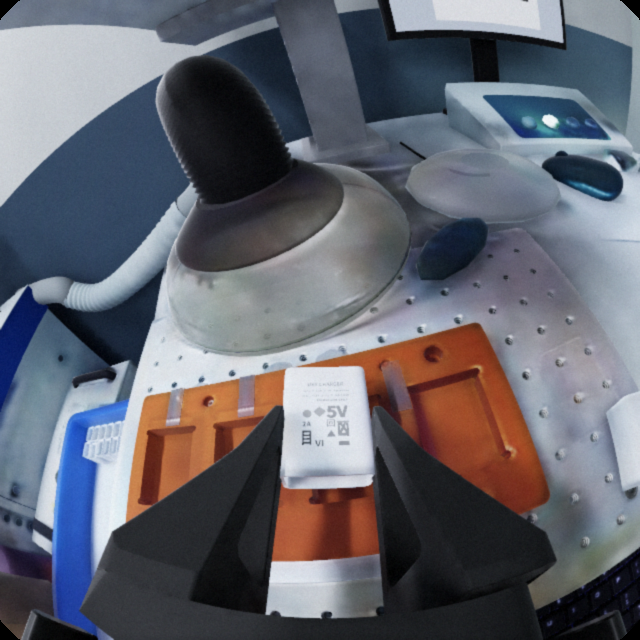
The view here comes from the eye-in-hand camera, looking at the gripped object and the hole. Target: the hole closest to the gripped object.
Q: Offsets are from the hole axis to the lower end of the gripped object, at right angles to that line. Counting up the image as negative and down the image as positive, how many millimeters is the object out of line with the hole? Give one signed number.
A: -3.9 mm
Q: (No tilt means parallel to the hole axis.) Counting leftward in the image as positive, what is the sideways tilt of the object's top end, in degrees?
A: -14.7°
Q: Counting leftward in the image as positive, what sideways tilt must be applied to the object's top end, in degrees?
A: 14.7°
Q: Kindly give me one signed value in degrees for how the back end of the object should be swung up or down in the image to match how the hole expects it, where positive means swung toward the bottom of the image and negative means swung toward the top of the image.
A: +2.3°
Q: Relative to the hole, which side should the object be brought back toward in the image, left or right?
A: Right
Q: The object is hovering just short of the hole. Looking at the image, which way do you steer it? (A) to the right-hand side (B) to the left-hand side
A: A
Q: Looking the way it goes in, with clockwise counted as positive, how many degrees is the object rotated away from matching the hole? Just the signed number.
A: +3.9
